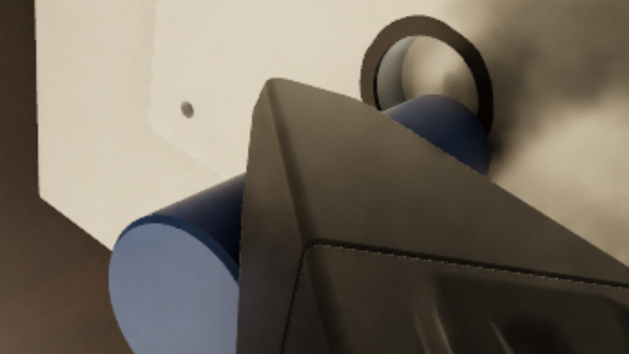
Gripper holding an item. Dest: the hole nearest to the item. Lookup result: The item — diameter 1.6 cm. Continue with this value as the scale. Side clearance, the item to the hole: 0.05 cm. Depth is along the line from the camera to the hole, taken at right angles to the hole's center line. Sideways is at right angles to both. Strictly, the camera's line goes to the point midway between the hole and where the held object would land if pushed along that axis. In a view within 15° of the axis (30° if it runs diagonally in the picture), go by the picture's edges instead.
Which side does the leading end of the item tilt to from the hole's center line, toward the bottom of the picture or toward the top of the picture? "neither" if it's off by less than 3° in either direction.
neither
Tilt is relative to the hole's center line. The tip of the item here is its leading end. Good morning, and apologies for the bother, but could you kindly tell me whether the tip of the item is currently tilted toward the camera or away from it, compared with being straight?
Away
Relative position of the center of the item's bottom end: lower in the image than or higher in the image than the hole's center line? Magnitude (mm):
8 mm lower
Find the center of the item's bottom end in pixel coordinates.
(438, 149)
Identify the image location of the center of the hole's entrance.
(423, 96)
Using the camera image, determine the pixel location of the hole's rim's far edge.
(381, 120)
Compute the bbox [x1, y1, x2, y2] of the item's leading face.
[388, 93, 491, 203]
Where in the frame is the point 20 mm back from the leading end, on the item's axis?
(366, 194)
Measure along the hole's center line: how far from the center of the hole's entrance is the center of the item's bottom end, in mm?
2 mm
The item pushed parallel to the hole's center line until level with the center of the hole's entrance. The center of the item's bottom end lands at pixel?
(443, 146)
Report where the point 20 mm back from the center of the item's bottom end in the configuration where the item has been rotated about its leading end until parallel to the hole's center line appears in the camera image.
(355, 201)
